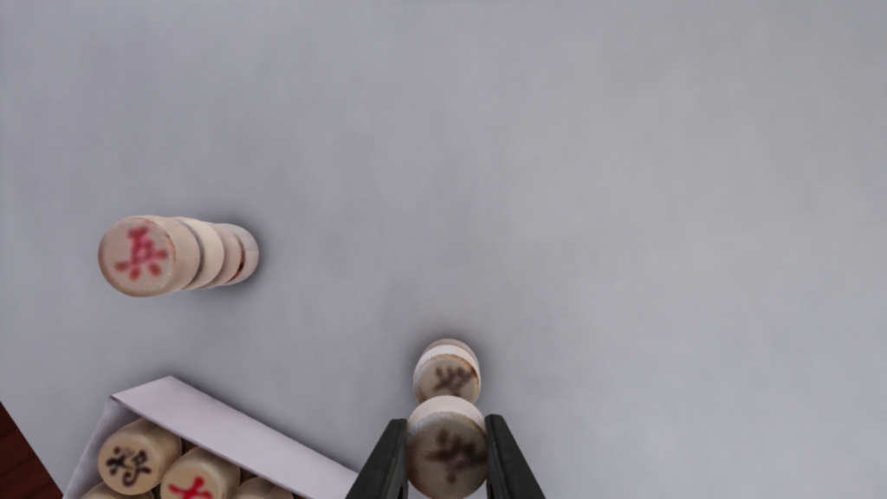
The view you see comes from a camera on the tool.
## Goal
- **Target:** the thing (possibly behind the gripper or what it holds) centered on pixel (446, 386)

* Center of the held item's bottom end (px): (446, 435)
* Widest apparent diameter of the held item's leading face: 84 px
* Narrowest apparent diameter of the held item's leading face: 83 px
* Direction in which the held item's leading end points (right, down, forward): [0.02, 0.01, 1.00]
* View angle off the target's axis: 27°
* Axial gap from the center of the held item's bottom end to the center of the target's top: 21.2 mm
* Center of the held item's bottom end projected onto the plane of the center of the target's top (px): (447, 398)
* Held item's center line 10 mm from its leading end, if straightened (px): (446, 459)
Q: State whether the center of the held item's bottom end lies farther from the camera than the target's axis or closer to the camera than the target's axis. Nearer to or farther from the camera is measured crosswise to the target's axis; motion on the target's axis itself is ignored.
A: Farther
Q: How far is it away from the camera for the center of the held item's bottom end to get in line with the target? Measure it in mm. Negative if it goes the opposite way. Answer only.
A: -4.5
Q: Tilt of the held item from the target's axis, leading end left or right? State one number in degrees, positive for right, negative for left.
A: 0
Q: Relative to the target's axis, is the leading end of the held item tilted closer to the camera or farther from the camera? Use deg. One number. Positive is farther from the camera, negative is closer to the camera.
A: 3
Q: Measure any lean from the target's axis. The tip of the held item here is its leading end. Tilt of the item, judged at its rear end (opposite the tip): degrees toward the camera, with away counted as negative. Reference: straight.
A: 3°
